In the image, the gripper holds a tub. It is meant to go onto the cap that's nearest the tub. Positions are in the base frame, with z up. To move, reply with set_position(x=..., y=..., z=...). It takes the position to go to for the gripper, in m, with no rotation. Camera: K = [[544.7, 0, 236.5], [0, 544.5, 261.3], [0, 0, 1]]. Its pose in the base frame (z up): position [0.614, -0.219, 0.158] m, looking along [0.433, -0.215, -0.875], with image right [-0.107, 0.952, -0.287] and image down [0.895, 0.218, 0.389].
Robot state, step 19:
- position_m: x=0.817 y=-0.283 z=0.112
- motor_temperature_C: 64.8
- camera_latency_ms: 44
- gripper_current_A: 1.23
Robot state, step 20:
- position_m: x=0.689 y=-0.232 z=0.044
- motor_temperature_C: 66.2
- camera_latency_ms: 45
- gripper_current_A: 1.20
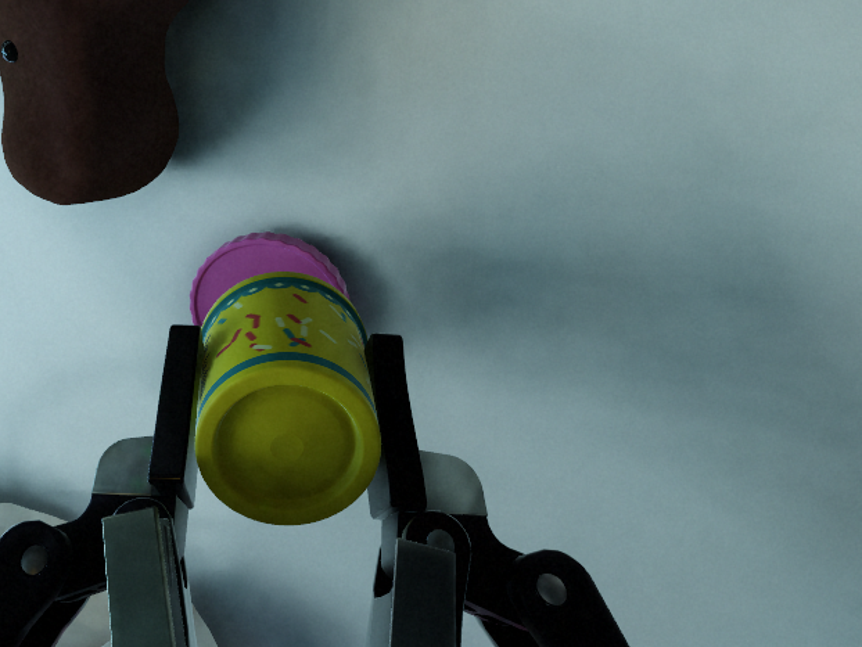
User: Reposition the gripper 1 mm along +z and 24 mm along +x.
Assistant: set_position(x=0.713, y=-0.232, z=0.045)
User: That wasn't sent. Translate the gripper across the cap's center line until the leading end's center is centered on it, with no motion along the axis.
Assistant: set_position(x=0.692, y=-0.242, z=0.044)
